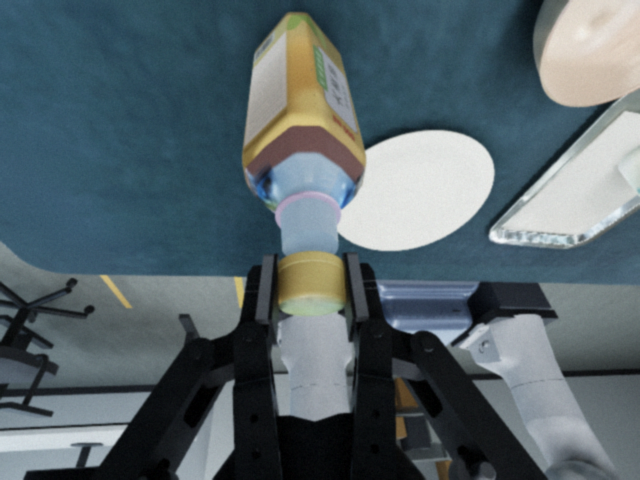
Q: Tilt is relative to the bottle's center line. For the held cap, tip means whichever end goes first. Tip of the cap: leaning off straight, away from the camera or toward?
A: Toward

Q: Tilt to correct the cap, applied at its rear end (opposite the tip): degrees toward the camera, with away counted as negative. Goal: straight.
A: 7.8°

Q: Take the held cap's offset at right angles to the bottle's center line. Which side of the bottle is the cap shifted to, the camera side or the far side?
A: The far side, 9.2 mm.
